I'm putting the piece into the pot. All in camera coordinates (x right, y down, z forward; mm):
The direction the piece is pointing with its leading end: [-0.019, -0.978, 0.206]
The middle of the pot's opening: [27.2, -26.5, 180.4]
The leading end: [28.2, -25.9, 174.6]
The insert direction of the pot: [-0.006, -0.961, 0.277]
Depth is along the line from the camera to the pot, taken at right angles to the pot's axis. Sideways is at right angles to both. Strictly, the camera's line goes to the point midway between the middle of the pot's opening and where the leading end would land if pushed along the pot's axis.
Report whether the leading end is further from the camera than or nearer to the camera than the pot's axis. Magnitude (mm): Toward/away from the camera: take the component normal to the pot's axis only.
Nearer, 5.2 mm
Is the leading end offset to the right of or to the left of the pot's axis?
Right
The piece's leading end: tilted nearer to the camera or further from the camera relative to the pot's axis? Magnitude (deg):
Nearer, 4.2 degrees
